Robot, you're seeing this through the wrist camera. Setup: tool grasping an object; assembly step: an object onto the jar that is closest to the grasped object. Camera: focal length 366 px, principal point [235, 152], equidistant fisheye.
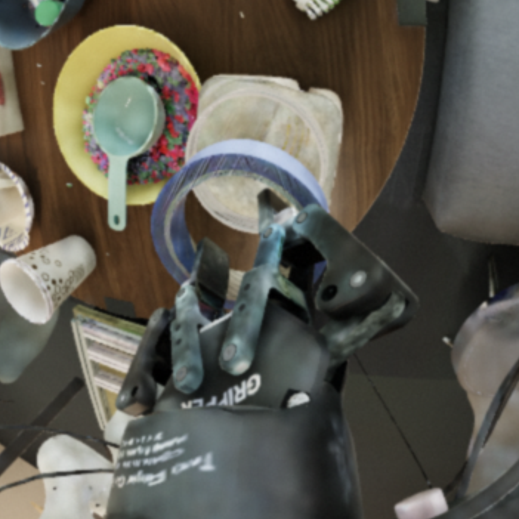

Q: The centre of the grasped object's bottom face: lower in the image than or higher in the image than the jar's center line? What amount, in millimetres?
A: 30 mm lower

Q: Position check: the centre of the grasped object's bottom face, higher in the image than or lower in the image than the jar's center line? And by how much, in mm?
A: 30 mm lower

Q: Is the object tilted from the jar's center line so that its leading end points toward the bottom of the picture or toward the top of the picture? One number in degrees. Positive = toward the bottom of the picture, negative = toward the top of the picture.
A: -6

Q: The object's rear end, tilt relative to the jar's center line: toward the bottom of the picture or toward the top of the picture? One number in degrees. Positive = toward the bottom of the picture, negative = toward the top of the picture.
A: 6

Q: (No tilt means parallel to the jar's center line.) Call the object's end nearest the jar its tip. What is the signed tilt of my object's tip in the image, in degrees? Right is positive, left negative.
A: -5°
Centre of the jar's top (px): [251, 165]
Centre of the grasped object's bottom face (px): [244, 220]
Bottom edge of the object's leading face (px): [245, 285]
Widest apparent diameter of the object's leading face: 164 px
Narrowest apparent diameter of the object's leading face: 143 px
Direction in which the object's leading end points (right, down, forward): [0.19, -0.30, 0.94]

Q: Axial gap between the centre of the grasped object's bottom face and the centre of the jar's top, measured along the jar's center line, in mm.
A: Hard to tell from this far: probably 0 to 21 mm. A closer look would settle it.
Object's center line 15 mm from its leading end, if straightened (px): [237, 230]
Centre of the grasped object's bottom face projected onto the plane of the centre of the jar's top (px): [250, 212]
